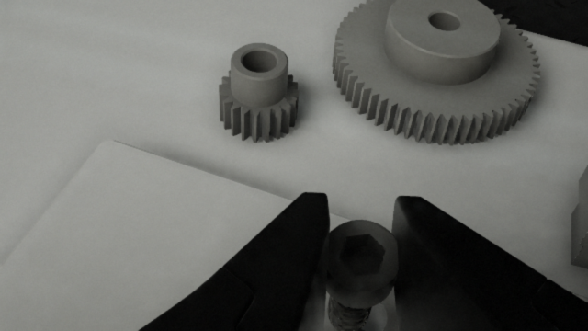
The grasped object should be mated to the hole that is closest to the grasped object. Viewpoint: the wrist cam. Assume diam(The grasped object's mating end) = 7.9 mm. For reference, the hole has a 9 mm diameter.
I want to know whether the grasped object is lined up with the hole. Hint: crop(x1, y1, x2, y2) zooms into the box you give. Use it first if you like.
crop(220, 131, 420, 331)
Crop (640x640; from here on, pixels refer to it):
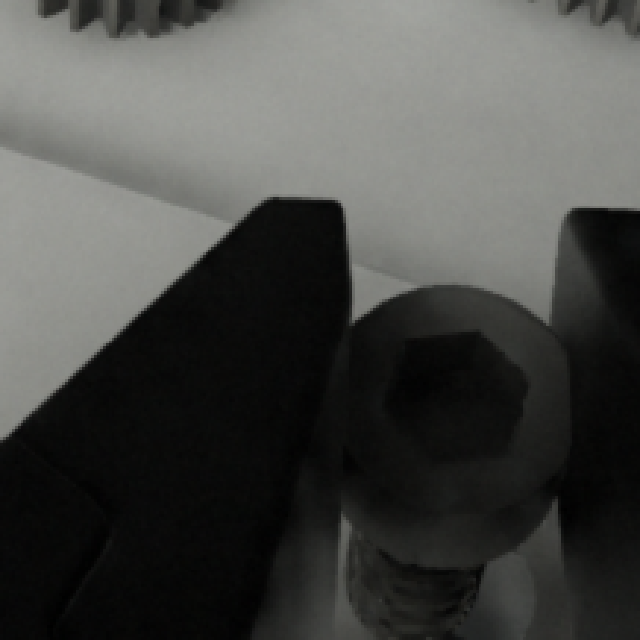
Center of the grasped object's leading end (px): (409, 581)
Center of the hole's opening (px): (464, 590)
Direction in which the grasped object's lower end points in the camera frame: [-0.01, 0.51, 0.86]
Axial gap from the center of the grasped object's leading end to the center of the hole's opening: 8.0 mm
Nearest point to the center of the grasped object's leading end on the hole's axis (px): (482, 526)

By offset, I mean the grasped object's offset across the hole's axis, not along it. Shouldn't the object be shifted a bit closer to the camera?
No

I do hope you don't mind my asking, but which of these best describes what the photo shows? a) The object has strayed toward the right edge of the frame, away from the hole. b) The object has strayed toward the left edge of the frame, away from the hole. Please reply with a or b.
b

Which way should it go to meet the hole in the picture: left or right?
Right

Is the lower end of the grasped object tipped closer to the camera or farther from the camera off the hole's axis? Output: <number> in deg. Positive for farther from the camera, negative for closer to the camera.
+11

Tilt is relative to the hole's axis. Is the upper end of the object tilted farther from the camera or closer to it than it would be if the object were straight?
closer
